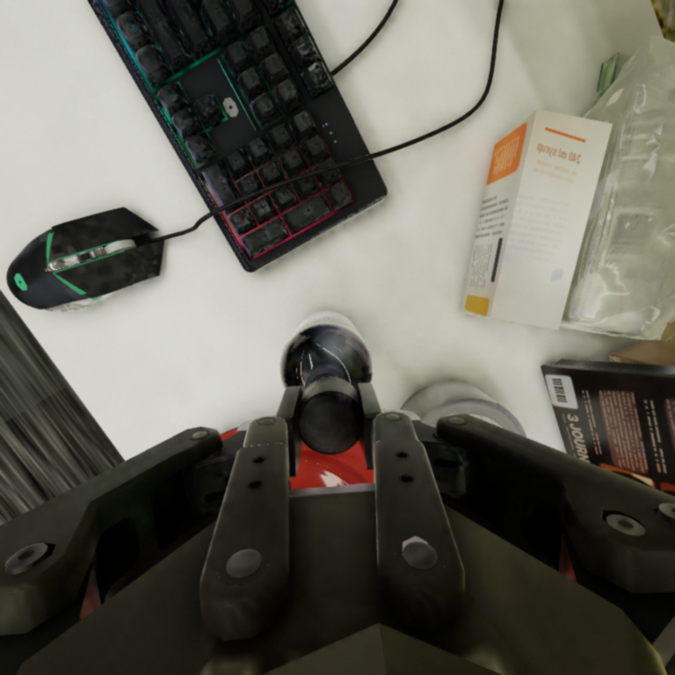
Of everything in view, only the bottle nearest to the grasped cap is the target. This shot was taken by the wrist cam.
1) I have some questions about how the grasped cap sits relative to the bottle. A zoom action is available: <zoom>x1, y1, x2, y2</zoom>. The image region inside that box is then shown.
<zoom>260, 330, 360, 430</zoom>
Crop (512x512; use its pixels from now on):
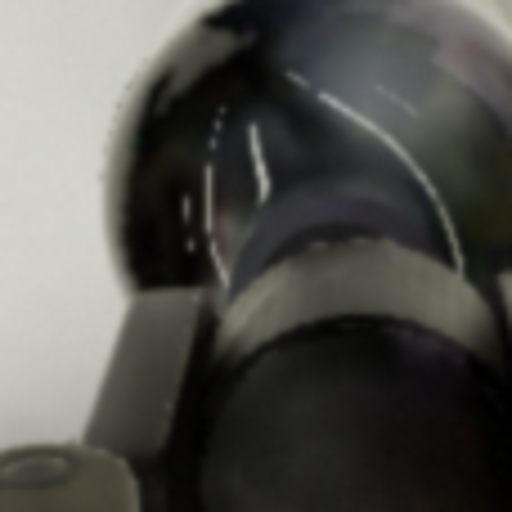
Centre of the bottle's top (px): (337, 300)
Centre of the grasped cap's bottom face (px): (359, 387)
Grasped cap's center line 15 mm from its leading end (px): (361, 453)
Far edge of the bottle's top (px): (338, 405)
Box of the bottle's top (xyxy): [227, 195, 445, 404]
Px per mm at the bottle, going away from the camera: 9.5
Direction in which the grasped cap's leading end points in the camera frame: [-0.03, -0.14, 0.99]
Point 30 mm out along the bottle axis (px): (336, 409)
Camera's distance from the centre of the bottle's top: 17.6 cm
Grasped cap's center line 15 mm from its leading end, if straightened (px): (361, 455)
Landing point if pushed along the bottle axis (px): (357, 301)
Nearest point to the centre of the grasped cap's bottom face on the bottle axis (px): (336, 386)
